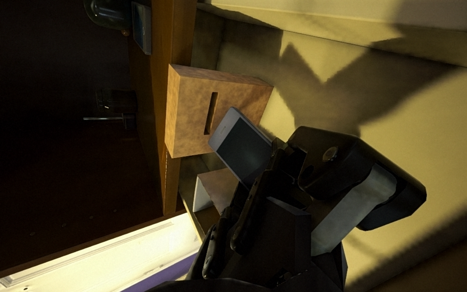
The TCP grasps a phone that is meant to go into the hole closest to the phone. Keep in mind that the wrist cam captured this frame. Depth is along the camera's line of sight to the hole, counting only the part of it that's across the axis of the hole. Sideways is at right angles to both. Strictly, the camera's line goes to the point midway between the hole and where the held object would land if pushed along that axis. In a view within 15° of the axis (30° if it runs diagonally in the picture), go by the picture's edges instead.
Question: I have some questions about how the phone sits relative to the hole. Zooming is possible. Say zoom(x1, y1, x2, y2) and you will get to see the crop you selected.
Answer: zoom(140, 50, 290, 200)
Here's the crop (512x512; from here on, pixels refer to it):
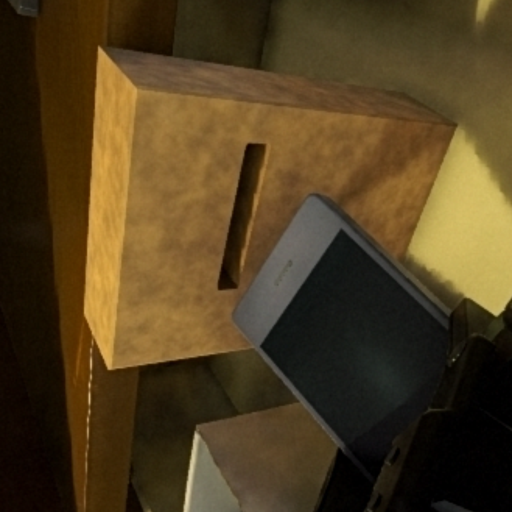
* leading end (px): (273, 256)
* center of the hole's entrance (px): (241, 222)
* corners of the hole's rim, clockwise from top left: (246, 142), (271, 144), (238, 288), (216, 290)
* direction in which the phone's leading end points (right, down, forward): [-0.64, -0.68, 0.35]
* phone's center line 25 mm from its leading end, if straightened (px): (312, 300)
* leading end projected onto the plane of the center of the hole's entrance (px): (254, 234)

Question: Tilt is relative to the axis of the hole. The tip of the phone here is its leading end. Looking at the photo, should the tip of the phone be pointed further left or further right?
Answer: It should be pointed further right.

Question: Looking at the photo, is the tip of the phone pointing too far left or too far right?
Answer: It's pointing too far left.

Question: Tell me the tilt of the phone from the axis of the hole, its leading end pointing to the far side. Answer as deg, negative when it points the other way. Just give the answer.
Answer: -18

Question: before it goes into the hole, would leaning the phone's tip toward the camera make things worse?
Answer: yes

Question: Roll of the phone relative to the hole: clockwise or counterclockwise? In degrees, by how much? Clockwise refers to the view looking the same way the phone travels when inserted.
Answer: 17 degrees clockwise

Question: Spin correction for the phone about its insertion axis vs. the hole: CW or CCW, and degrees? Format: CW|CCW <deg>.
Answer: CCW 17

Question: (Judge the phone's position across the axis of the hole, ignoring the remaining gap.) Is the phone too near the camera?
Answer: No

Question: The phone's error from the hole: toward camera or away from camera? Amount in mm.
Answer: Away from camera, 7.4 mm.

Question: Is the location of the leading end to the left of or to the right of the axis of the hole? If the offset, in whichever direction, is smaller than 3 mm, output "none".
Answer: none
